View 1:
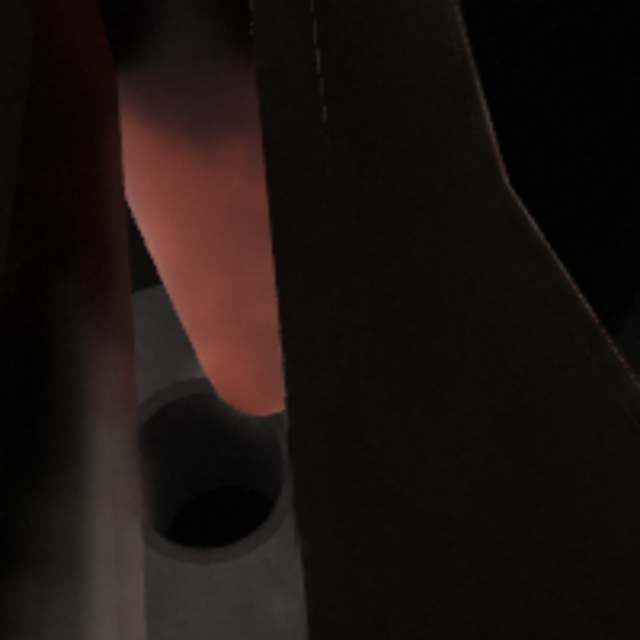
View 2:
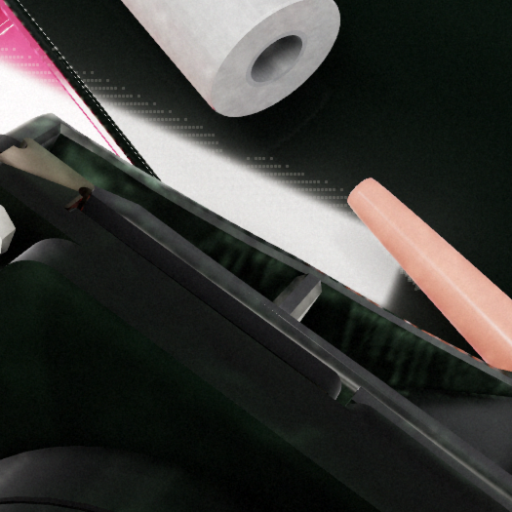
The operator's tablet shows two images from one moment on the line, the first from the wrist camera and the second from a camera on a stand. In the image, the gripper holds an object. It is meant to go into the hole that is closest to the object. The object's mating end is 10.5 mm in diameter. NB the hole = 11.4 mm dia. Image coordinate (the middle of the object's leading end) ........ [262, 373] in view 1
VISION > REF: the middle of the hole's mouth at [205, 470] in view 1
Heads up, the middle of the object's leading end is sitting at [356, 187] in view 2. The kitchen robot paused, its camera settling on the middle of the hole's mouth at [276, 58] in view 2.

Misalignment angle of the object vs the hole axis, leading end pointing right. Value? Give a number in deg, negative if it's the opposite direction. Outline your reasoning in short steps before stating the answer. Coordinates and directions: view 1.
Leading end at [262, 373]
50 mm back along its center line: [197, 26]
If it were straight, that would be at [218, 118]
The difference has a component of 22.7 px left
At about 21.99 px/mm, that's 22.7 / 21.99 = 1.0 mm
Its tail end leans asin(1.0 / 50) = 1° that way, so its leading end points right
=> 1
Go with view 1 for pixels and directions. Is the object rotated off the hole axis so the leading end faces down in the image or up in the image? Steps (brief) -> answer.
Leading end at [262, 373]
50 mm back along its center line: [197, 26]
If it were straight, that would be at [218, 118]
The difference has a component of 94.5 px up in the image
At about 20.74 px/mm, that's 94.5 / 20.74 = 4.6 mm
Its tail end leans asin(4.6 / 50) = 5° that way, so its leading end points down in the image
=> Down
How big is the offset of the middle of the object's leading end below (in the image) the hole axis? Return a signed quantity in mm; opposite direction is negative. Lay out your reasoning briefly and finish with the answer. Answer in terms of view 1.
Leading end at [262, 373], hole at [205, 470]
Gap along the axis ≈ 27.7 mm
Pushed straight in, it lands at [277, 461]
Its miss has a component of 8.2 px up in the image
Scale that way ≈ 13.69 px/mm
Offset = 8.2 / 13.69 = 0.6 mm
=> -0.6
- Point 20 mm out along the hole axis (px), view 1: [187, 410]
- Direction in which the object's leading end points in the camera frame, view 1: [0.06, 0.42, 0.90]
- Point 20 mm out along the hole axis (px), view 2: [343, 135]
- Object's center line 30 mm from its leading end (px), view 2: [474, 306]
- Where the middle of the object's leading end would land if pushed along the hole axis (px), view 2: [263, 80]
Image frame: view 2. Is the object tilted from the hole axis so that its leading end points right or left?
Left
